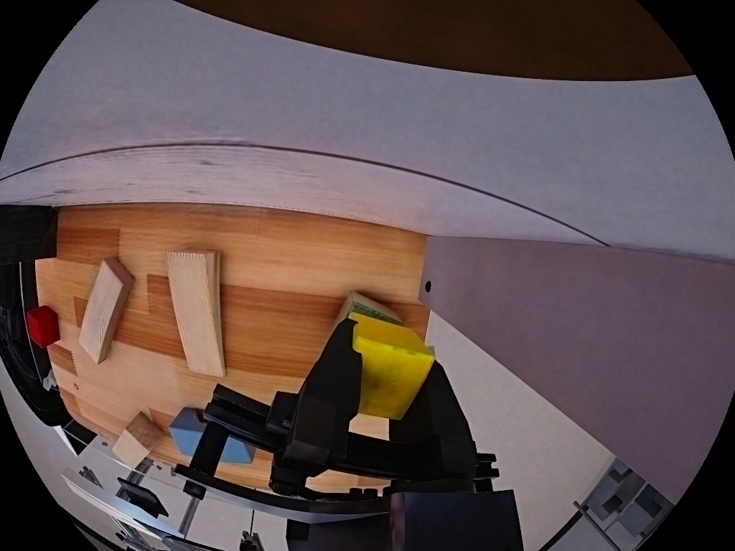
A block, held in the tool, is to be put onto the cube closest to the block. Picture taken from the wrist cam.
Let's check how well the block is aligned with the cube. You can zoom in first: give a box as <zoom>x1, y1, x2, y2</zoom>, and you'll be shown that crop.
<zoom>290, 260, 440, 410</zoom>
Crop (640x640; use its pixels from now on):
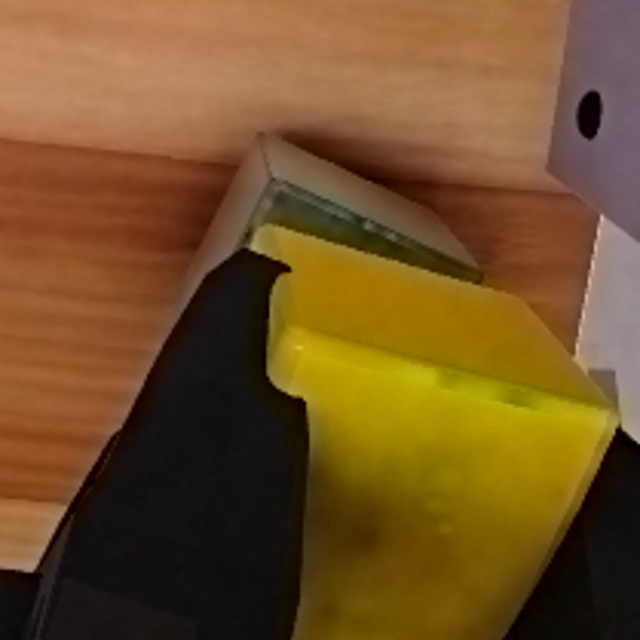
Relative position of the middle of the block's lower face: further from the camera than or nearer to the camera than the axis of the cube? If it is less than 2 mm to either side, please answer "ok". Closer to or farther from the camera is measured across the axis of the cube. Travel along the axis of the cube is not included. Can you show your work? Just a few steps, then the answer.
Leading end at [348, 386], cube at [331, 331]
Gap along the axis ≈ 24.1 mm
Pushed straight on, it lands at [319, 304]
Its miss has a component of 29.2 px nearer to the camera
Scale that way ≈ 7.5 px/mm
Offset = 29.2 / 7.5 = 3.9 mm
Final answer: Nearer
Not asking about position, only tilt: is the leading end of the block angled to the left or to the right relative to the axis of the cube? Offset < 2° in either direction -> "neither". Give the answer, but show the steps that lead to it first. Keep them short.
Leading end at [348, 386]
20 mm back along its center line: [382, 481]
If it were straight, that would be at [382, 481]
The difference has a component of 0.4 px to the right
At about 11.66 px/mm, that's 0.4 / 11.66 = 0.0 mm
Its rear end leans asin(0.0 / 20) = 0° that way
Final answer: neither
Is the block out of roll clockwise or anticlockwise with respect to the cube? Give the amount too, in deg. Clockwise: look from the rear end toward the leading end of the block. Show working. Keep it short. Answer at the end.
Across its leading end, its midline runs from [212, 349] to [475, 418]
Matched to the cube, that would run from [219, 333] to [468, 433]
So it's rolled about 8° anticlockwise
Final answer: 8° anticlockwise
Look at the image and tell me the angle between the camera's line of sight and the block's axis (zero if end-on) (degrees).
26
